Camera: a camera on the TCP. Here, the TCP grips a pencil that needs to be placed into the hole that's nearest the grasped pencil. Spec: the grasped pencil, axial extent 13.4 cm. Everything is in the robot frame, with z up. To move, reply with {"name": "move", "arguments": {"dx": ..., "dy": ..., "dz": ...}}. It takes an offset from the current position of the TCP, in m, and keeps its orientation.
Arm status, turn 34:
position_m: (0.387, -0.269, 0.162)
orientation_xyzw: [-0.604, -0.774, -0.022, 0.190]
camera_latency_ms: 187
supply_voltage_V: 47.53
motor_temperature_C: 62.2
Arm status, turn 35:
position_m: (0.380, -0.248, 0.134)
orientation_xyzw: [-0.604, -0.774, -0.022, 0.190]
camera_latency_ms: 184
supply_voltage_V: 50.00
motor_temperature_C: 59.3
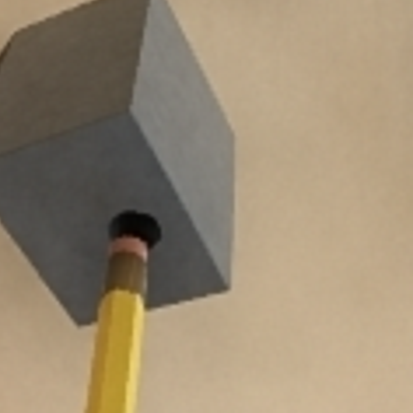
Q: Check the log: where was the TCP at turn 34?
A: (0.387, -0.269, 0.162)

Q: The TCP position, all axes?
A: (0.380, -0.248, 0.134)

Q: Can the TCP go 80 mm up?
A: {"name": "move", "arguments": {"dx": 0.000, "dy": 0.000, "dz": 0.080}}
